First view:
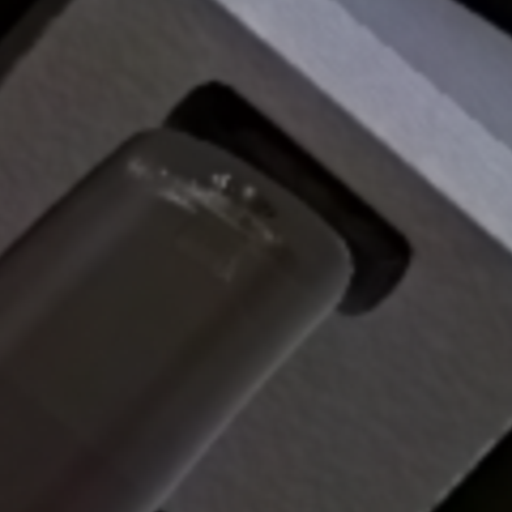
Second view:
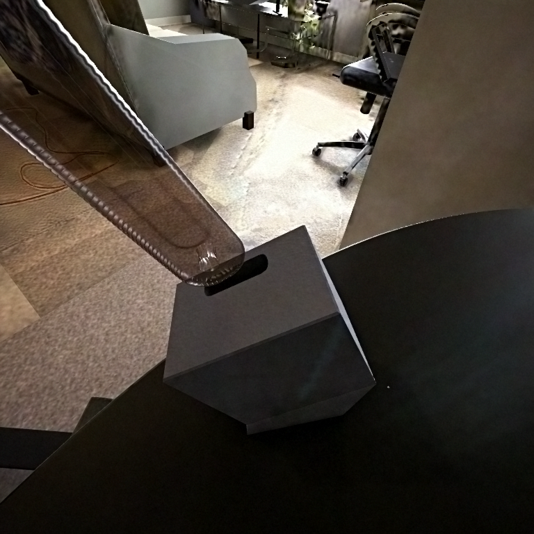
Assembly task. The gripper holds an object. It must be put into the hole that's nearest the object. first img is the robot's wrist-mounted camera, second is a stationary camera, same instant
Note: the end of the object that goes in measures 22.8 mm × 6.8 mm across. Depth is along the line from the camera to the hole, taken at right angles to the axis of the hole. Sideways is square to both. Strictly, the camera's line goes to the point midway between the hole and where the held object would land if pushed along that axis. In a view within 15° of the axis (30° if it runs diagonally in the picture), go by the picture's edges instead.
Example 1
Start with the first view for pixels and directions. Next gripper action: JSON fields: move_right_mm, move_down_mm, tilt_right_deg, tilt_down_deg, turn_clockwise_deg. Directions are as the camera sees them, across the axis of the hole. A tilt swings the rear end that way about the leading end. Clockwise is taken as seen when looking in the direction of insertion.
{"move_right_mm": 2.3, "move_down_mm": 0.0, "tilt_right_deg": 4, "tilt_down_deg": -5, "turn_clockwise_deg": 7}
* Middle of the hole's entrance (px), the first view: [282, 199]
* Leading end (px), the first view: [251, 203]
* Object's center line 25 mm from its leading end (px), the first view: [188, 266]
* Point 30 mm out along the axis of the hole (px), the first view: [233, 247]
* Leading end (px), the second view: [226, 274]
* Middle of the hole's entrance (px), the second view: [235, 275]
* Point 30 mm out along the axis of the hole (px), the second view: [179, 209]
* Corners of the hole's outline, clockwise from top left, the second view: [204, 279], [266, 251], [269, 269], [203, 299]
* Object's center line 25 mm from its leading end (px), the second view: [177, 226]
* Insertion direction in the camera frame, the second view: [0.43, 0.62, 0.66]
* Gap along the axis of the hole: 3.1 mm
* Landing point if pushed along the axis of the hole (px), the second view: [230, 280]
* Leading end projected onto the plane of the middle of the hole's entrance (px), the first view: [256, 198]
